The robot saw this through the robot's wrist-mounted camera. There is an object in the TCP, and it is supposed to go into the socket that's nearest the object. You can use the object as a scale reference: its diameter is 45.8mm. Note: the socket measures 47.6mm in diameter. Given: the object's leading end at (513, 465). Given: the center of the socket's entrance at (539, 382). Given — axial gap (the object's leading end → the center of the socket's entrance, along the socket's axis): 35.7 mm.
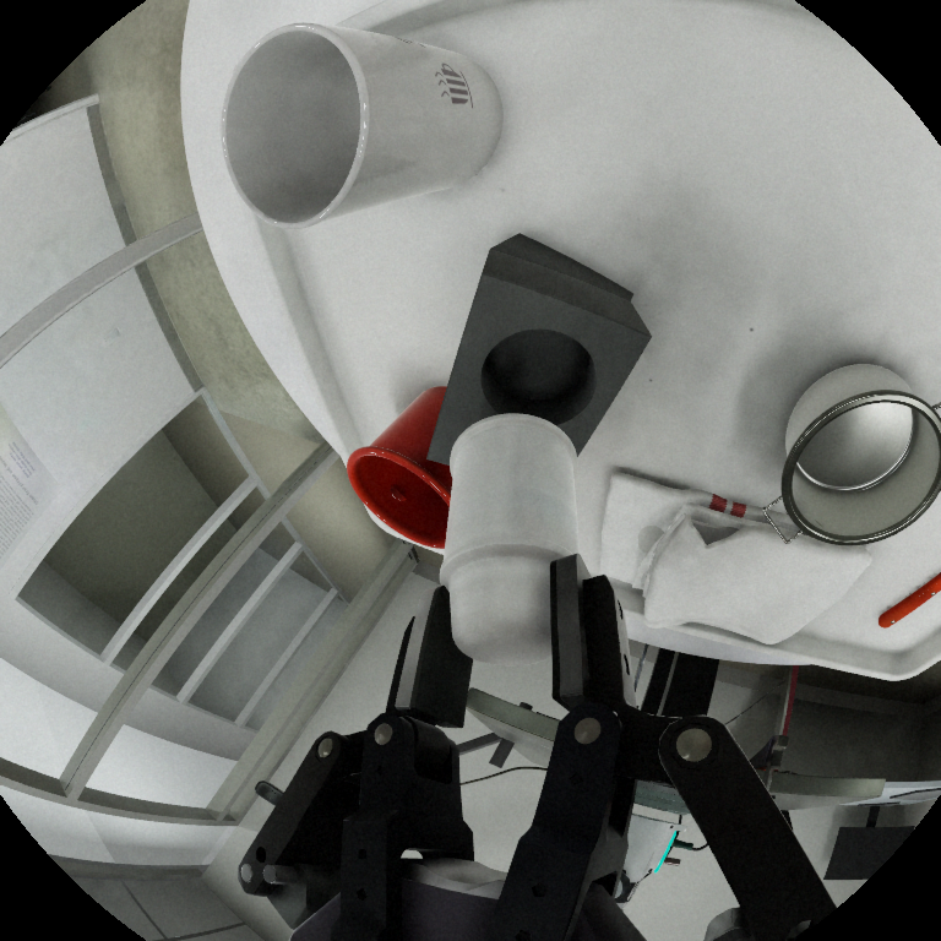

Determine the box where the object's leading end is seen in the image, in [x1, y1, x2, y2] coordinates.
[450, 412, 577, 507]

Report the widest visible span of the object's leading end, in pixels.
127

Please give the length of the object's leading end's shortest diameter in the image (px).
95

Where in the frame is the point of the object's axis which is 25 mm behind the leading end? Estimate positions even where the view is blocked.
(512, 518)

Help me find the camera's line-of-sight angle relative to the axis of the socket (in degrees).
32

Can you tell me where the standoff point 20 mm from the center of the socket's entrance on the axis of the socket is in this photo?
(540, 411)

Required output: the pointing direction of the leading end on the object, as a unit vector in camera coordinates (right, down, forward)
[0.09, -0.68, 0.73]

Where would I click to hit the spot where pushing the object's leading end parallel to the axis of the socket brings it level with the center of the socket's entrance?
(516, 406)

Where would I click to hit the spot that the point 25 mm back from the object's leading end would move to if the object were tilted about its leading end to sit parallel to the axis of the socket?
(510, 520)

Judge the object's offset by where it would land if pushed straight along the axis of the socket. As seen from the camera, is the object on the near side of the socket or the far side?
far

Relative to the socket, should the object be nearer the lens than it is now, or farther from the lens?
Nearer

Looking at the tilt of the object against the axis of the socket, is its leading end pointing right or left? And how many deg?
2° left

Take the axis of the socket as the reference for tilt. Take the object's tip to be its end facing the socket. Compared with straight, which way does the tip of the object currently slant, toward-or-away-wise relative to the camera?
Away from the camera

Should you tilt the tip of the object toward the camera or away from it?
toward
